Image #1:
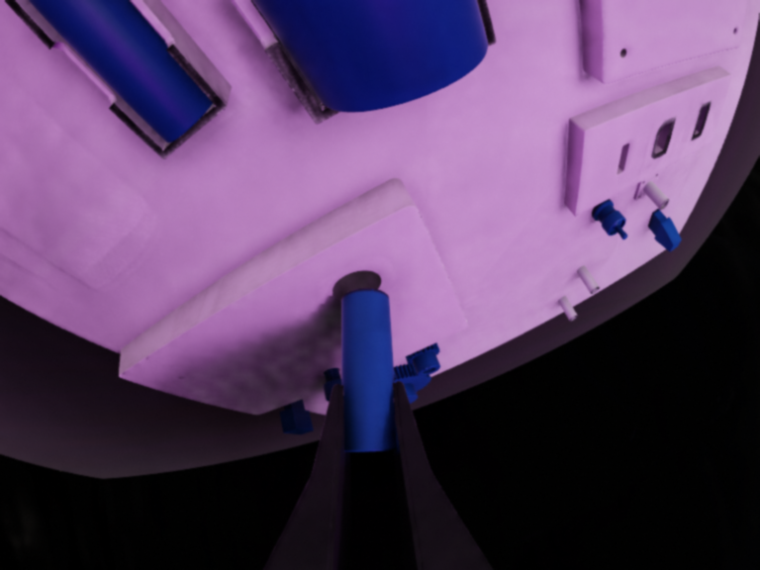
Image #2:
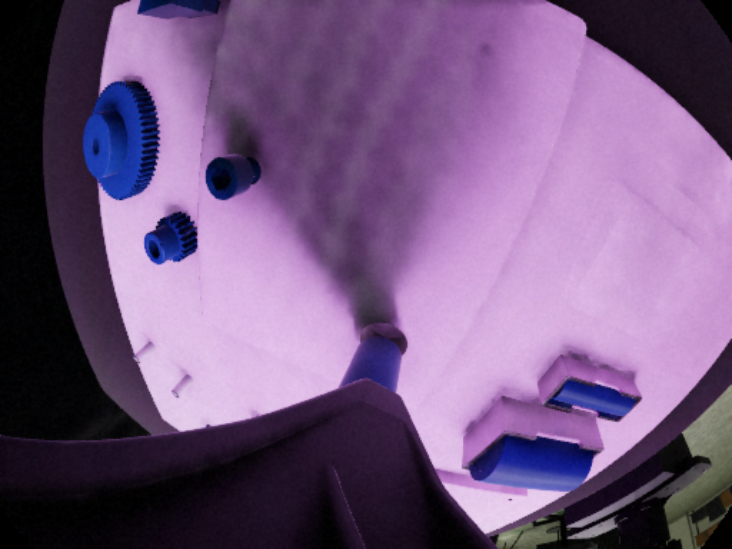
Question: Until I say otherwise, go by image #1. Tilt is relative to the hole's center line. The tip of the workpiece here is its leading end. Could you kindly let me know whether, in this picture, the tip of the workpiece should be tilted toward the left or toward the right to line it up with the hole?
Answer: The tip should be tilted toward the left.
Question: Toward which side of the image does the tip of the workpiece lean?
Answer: Right
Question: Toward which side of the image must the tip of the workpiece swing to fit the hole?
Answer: Left
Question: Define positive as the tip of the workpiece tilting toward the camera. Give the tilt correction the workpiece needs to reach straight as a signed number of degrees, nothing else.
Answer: -5
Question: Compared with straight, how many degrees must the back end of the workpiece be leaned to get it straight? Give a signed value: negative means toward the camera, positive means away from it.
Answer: -5°
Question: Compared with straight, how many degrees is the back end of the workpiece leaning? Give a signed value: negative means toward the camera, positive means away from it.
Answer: +5°
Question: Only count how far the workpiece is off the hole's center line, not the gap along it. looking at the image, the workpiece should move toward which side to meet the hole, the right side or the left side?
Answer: the left side
